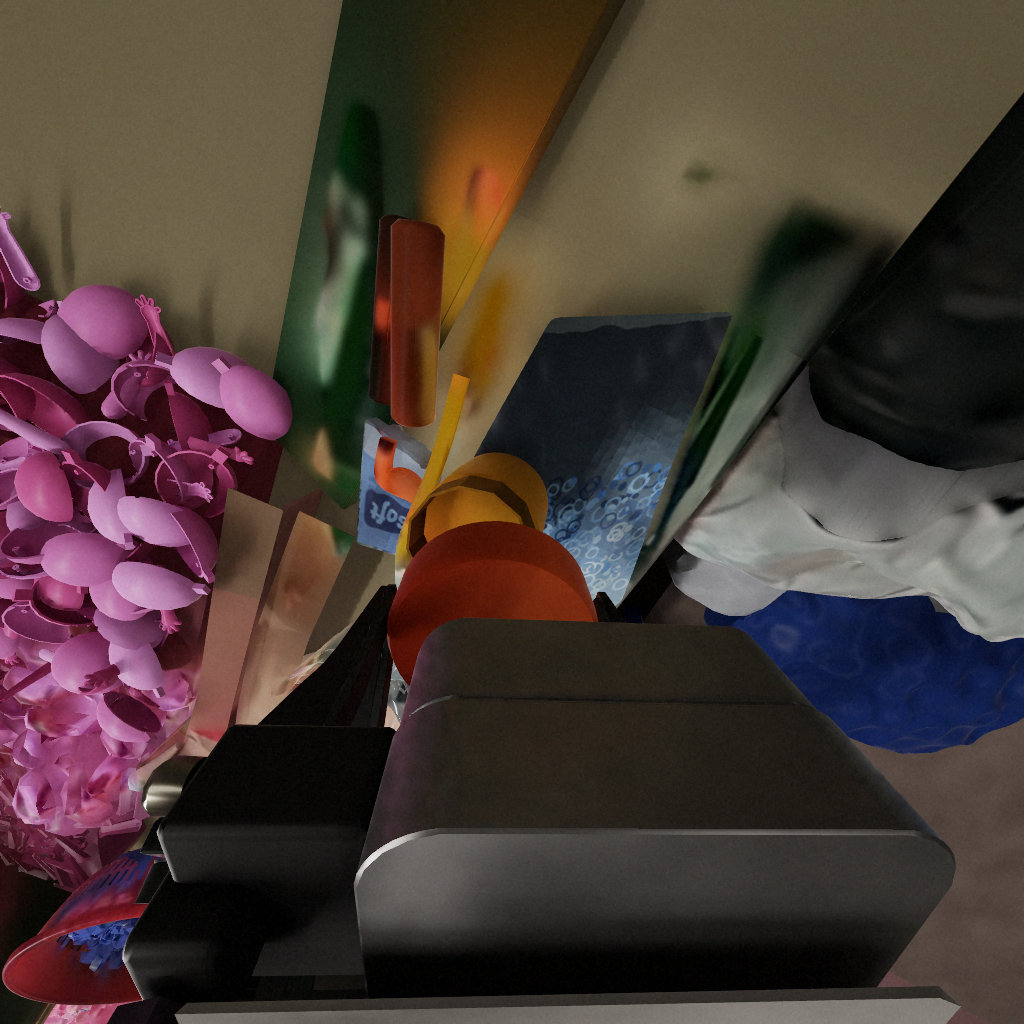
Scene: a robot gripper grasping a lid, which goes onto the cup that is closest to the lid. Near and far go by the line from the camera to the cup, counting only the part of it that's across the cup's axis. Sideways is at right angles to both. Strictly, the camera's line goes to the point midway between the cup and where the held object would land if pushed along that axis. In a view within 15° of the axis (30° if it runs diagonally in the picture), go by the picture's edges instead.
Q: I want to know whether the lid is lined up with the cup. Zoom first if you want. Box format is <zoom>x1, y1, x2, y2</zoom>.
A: <zoom>350, 440, 690, 780</zoom>
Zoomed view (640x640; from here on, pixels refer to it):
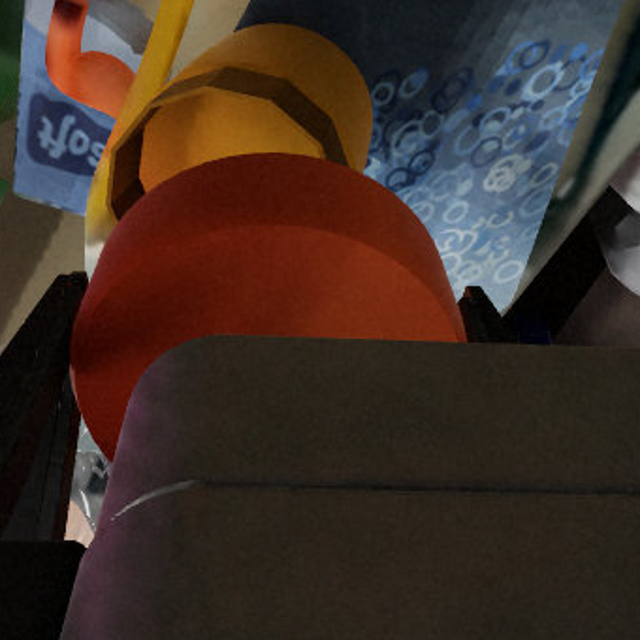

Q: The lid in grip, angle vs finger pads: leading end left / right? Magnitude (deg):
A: 0 degrees

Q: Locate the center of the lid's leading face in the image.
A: (271, 308)

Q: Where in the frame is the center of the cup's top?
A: (221, 204)

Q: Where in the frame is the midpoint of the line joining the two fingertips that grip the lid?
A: (272, 301)

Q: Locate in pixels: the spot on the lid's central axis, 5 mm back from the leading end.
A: (271, 324)

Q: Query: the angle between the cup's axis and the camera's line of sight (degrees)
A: 29 degrees

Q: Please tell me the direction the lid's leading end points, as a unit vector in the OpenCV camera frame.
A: [-0.03, -0.41, 0.91]

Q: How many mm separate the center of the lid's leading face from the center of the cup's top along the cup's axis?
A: 46 mm

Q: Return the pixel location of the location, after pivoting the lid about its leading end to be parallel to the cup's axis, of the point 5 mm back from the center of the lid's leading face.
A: (266, 321)

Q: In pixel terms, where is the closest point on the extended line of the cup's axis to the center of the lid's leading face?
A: (161, 296)

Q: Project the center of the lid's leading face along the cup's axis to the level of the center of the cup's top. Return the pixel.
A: (308, 212)
